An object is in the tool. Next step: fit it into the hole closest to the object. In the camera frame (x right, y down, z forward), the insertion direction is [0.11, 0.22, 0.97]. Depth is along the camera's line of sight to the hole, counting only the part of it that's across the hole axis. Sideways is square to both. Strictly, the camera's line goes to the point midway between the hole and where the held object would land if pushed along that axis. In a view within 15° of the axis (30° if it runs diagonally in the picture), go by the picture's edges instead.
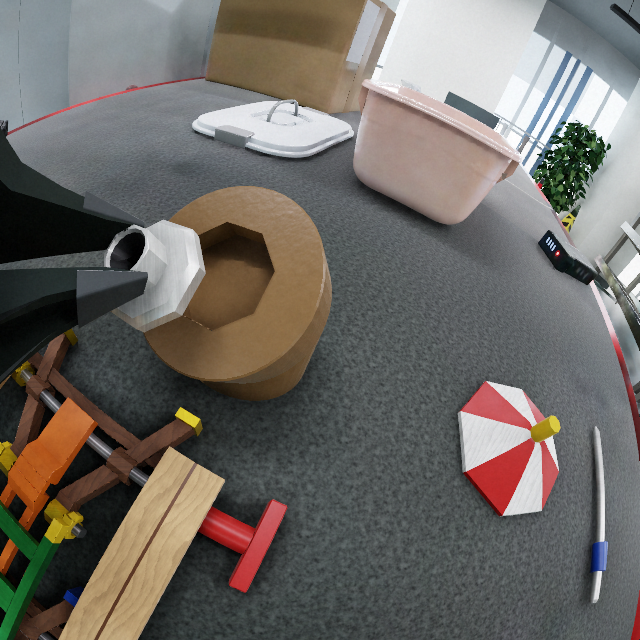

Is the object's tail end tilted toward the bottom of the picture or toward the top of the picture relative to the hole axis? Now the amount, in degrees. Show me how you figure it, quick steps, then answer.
Leading end at (156, 276)
20 mm back along its center line: (129, 254)
If it were straight, that would be at (127, 258)
The difference has a component of 3.7 px toward the top of the picture
At about 2.65 px/mm, that's 3.7 / 2.65 = 1.4 mm
Its tail end leans asin(1.4 / 20) = 4° that way, so its leading end points toward the bottom of the picture
=> up, 4 deg
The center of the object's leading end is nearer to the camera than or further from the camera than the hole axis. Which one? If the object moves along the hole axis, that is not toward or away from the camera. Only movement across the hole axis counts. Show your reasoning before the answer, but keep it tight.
Leading end at (156, 276), hole at (218, 272)
Gap along the axis ≈ 20.6 mm
Pushed straight in, it lands at (180, 290)
Its miss has a component of 21.9 px further from the camera
Scale that way ≈ 1.7 px/mm
Offset = 21.9 / 1.7 = 12.9 mm
=> further
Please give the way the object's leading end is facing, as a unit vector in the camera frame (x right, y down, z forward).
[0.10, 0.29, 0.95]
